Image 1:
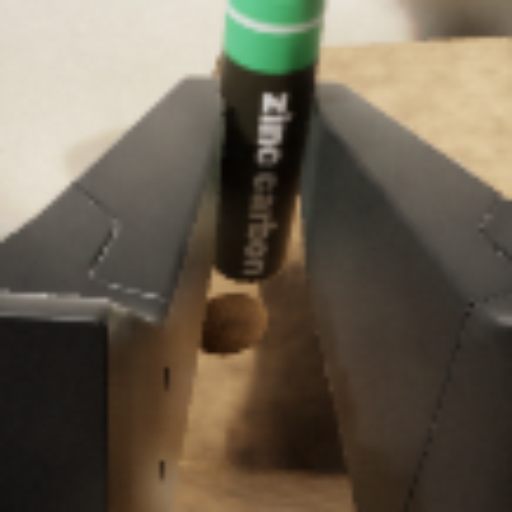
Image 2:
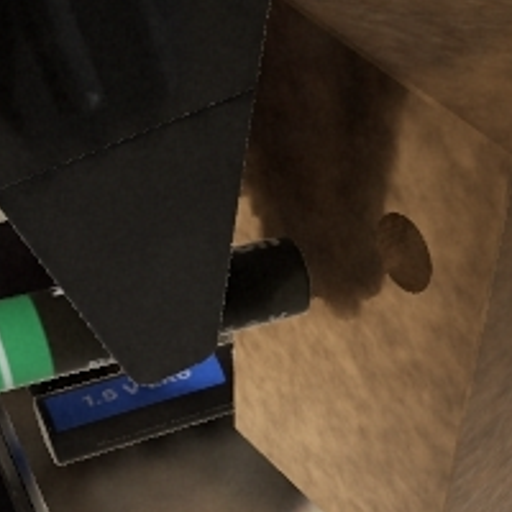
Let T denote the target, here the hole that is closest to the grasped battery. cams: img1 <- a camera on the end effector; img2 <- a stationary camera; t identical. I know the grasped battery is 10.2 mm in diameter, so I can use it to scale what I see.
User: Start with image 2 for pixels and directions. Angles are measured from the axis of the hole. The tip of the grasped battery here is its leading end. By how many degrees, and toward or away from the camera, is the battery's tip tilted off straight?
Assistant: 11.6 degrees, toward the camera.
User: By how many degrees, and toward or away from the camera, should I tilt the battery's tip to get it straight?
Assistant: 11.6 degrees, away from the camera.
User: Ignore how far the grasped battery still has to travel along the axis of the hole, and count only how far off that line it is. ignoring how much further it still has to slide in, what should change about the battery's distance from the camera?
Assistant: make it closer
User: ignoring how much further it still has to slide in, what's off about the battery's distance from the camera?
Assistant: it's too far
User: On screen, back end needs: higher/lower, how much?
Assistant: Lower, 9.2°
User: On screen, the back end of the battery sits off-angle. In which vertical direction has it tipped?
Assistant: Up
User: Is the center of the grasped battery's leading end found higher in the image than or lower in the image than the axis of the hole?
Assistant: Higher
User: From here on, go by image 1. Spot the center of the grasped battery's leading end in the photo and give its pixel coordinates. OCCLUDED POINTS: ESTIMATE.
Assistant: [245, 260]
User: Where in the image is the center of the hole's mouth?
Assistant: [227, 323]
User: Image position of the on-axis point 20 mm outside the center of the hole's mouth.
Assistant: [197, 226]
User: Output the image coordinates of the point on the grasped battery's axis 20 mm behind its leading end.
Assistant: [260, 146]
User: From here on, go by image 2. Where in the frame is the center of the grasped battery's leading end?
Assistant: [305, 272]
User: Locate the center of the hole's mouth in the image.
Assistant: [403, 253]
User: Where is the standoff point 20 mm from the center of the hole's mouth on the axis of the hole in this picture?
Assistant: [285, 306]
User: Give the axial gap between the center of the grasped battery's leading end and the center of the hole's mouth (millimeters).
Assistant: 13.0
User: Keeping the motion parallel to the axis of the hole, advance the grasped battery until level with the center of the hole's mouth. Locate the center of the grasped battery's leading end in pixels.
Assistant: [380, 239]
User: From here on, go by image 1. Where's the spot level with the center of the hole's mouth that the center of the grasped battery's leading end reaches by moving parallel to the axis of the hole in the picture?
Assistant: [262, 321]
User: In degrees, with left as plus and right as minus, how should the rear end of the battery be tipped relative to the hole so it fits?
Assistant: +14.1°
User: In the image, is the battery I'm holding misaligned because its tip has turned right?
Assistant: No
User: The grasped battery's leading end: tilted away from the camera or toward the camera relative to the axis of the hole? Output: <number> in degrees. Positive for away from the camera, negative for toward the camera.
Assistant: 4.5
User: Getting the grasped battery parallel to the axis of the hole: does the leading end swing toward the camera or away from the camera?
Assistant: Toward
